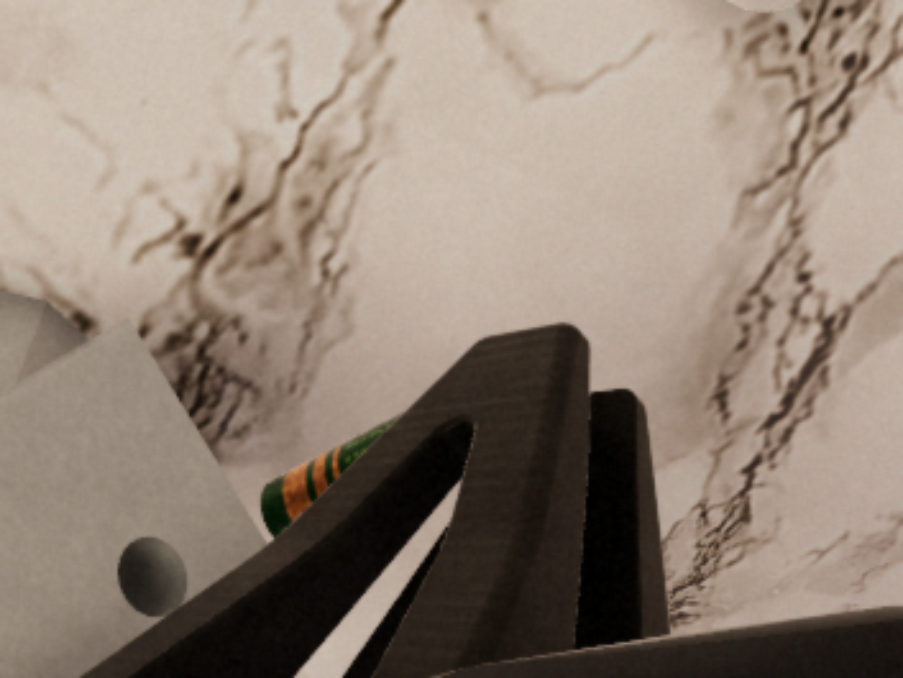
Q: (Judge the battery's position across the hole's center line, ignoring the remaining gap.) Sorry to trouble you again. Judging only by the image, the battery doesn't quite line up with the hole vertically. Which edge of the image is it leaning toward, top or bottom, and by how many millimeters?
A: Top, 2 mm
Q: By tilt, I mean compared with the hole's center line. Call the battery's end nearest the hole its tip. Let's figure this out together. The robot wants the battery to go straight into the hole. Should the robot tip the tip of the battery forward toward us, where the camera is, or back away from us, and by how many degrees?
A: Back away from us, 11 degrees.
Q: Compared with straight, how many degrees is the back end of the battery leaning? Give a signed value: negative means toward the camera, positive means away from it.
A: +11°
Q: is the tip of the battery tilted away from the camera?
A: no
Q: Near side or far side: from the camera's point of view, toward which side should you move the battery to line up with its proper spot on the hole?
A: Near side
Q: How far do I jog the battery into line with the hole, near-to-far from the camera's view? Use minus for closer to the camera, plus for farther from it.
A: -2 mm
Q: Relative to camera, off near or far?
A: Far
